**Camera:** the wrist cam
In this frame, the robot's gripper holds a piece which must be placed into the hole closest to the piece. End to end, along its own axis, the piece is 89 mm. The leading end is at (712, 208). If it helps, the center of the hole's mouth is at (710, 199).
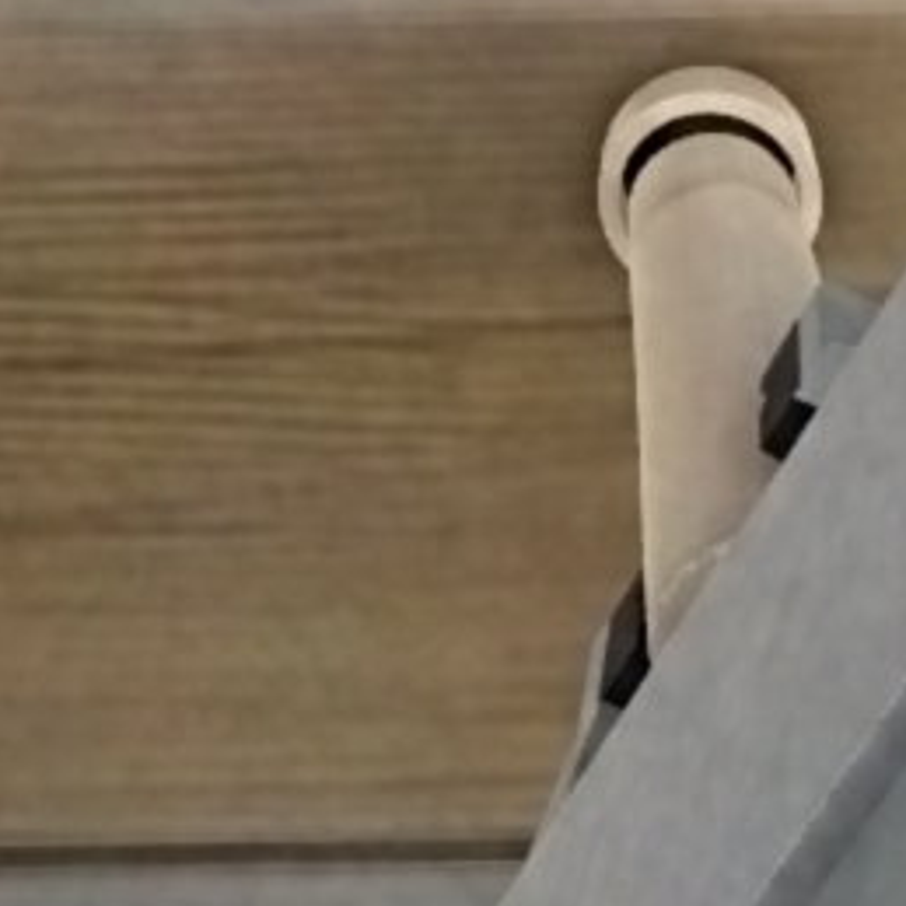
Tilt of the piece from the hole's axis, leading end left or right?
left
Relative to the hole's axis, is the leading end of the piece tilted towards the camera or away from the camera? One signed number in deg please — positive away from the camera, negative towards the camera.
-5.2
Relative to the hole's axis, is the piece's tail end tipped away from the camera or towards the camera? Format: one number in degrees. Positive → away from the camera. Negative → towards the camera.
5.2
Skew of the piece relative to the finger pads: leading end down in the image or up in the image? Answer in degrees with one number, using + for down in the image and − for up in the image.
-0.8
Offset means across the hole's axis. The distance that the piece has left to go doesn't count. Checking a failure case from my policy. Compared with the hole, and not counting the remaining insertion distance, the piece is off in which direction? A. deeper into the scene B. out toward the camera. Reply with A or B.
B
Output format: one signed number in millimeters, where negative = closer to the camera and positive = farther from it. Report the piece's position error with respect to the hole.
-1.9
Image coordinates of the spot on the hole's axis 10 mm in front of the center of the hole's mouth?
(711, 225)
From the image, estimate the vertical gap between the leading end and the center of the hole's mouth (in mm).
7.5
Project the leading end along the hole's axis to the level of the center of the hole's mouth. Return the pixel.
(711, 189)
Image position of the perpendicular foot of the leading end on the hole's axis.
(711, 218)
